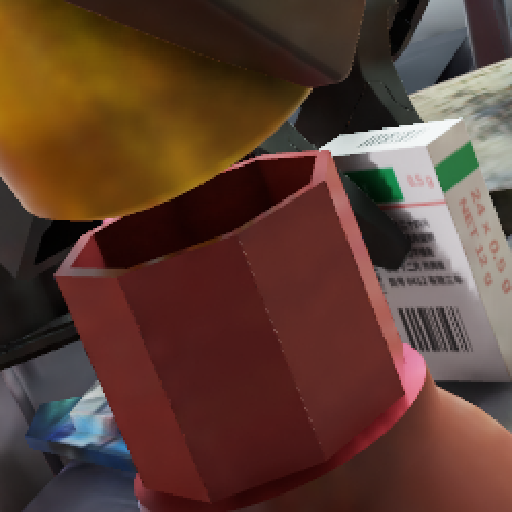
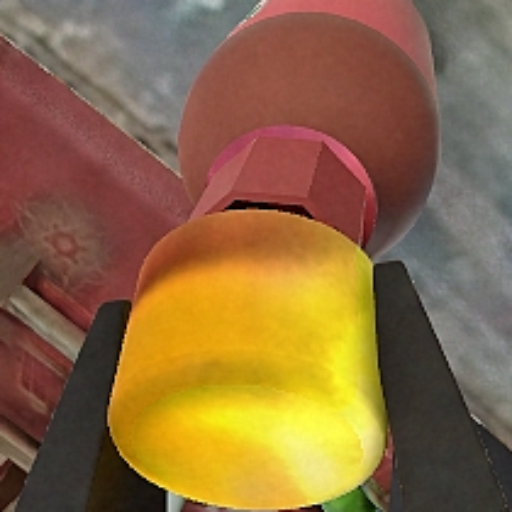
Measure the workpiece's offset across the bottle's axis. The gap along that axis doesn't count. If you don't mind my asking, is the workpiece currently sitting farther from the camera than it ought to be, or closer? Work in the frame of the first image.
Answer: farther
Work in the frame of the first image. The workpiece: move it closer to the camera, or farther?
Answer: Closer
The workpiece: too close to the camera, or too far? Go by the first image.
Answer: Too far
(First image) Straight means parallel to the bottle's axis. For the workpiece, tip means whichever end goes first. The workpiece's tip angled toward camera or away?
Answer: away
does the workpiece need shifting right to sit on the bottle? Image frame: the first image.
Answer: no
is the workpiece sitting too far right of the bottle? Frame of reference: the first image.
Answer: yes
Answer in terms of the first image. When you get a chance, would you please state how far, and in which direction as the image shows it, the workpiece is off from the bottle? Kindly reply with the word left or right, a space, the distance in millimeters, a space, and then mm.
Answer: right 2.4 mm
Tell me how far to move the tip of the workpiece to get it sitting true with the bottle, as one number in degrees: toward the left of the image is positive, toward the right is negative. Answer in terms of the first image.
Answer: 10°
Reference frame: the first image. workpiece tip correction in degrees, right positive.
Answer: -10
